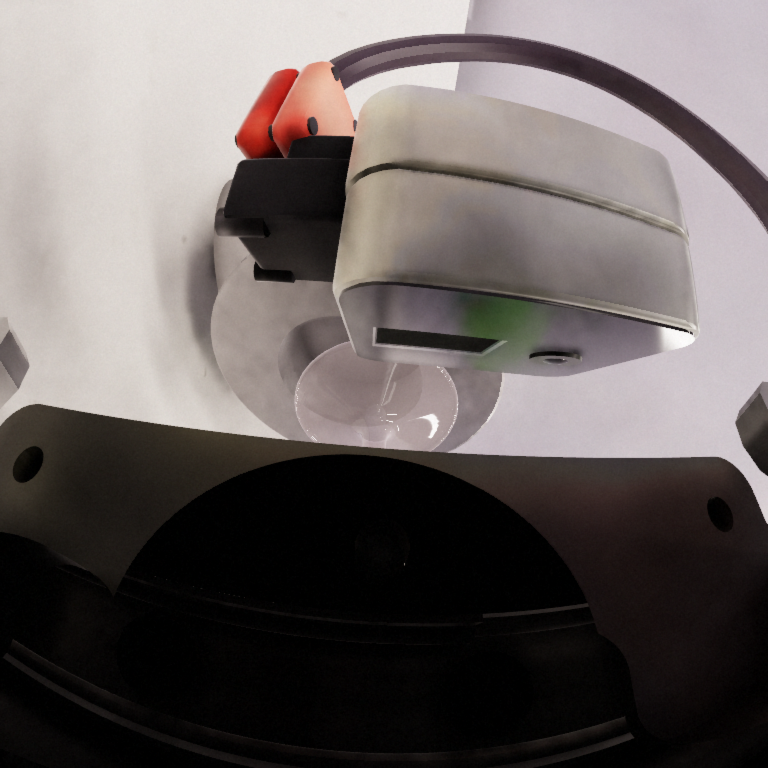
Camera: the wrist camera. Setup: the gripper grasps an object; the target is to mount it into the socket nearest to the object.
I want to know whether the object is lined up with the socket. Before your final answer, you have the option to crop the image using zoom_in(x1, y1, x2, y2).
zoom_in(160, 120, 550, 510)
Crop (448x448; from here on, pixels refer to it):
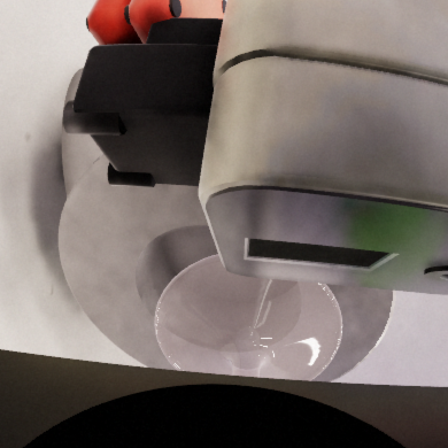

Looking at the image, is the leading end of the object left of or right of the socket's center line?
right

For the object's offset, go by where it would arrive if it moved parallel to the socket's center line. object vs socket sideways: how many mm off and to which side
16.0 mm, right

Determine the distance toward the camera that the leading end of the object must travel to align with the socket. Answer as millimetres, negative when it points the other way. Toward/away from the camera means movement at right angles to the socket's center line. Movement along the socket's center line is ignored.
-7.6

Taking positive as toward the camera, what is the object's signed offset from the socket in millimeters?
+7.6 mm

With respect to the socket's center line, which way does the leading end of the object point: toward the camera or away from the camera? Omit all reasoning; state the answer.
away

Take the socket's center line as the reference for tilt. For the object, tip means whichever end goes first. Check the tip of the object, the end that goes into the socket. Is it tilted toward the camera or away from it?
Away from it

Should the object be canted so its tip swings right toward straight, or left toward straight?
Right

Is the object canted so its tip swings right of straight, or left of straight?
Left

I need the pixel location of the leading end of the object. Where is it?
(248, 330)

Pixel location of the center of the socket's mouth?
(215, 296)

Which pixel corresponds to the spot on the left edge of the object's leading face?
(156, 309)

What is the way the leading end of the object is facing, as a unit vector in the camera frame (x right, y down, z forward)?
[0.02, -0.60, 0.80]

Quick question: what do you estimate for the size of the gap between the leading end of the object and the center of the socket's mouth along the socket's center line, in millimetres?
19.0

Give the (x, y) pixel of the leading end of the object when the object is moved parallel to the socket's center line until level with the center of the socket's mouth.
(256, 295)

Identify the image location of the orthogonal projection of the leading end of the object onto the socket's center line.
(204, 330)

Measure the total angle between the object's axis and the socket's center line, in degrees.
11
